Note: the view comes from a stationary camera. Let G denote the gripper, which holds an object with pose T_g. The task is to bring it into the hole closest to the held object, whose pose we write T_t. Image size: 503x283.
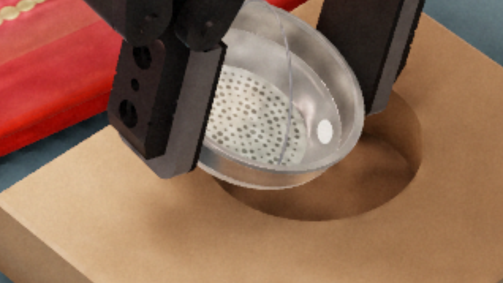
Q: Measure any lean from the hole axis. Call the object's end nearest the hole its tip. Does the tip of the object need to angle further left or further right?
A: Further right

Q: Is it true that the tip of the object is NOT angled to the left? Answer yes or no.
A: no

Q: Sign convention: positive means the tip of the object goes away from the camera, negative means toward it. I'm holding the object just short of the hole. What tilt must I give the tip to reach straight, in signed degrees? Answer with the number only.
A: -4

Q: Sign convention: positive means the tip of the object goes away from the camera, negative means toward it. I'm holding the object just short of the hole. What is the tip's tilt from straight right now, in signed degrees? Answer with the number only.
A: 4

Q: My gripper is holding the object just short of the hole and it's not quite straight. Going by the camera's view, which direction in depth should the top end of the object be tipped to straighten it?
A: Away from the camera

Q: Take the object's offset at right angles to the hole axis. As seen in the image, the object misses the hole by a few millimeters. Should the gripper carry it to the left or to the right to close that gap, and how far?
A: To the right, 17.7 mm

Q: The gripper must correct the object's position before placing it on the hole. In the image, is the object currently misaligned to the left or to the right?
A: To the left

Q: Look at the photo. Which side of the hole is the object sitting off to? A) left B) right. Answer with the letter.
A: A

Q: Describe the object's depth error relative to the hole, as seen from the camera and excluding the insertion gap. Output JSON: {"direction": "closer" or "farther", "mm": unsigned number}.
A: {"direction": "closer", "mm": 3.8}
